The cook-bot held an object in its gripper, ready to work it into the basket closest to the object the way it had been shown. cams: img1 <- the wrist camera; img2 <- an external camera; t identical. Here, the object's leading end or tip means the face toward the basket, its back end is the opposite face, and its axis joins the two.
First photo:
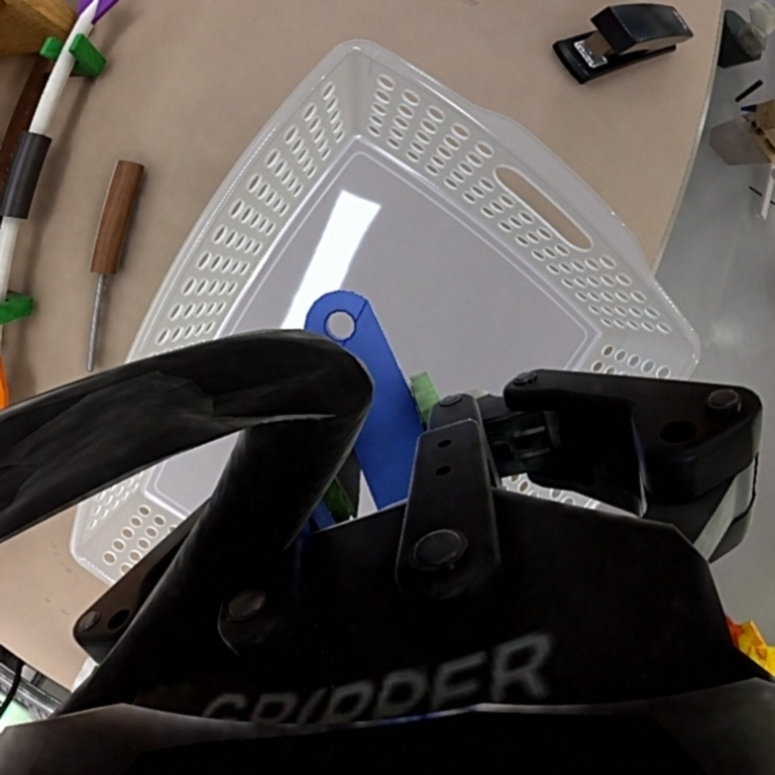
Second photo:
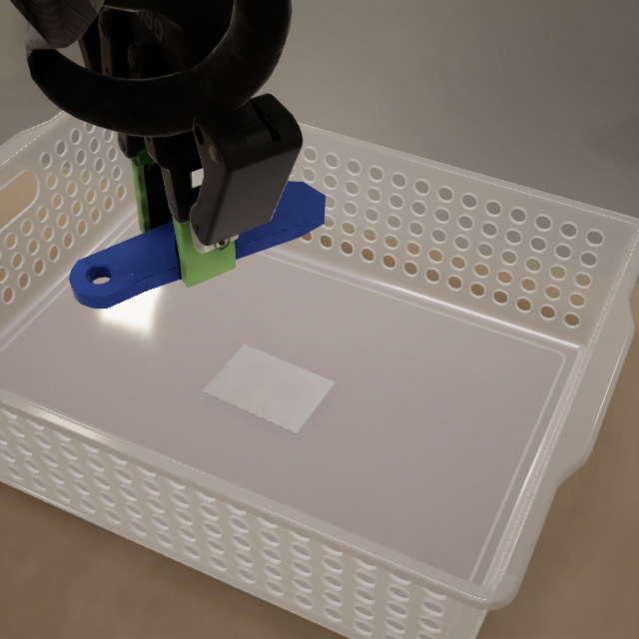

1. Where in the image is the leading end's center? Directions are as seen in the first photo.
(385, 437)
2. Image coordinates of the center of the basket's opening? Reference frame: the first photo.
(362, 481)
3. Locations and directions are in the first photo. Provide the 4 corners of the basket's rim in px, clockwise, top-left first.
(353, 47), (695, 351), (376, 700), (75, 554)
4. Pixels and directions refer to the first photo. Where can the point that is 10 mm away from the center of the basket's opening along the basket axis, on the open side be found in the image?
(363, 493)
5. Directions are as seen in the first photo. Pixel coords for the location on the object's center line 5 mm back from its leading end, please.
(385, 442)
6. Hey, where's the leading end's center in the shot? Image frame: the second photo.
(204, 249)
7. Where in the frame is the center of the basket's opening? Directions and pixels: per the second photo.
(255, 265)
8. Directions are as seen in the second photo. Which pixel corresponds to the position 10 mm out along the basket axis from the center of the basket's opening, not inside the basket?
(254, 247)
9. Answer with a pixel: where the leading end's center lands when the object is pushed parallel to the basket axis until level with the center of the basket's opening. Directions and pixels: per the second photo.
(205, 256)
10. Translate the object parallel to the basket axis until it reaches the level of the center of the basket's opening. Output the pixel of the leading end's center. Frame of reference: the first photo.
(385, 434)
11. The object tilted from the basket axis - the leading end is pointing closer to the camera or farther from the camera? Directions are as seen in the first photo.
farther
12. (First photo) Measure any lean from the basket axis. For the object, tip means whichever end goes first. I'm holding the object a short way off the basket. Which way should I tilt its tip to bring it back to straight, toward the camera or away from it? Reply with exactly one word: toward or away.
toward
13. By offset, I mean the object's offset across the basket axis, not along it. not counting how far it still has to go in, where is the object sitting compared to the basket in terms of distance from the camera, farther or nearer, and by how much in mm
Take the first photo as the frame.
nearer, 19 mm
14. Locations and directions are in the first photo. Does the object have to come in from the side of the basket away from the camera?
No
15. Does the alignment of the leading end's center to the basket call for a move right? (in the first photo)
no
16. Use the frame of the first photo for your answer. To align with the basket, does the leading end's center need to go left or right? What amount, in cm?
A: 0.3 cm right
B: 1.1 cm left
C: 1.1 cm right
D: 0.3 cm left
B
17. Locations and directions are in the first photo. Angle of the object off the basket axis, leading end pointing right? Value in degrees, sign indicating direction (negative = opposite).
4
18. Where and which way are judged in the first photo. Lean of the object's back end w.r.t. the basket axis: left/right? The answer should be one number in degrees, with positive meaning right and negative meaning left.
-4
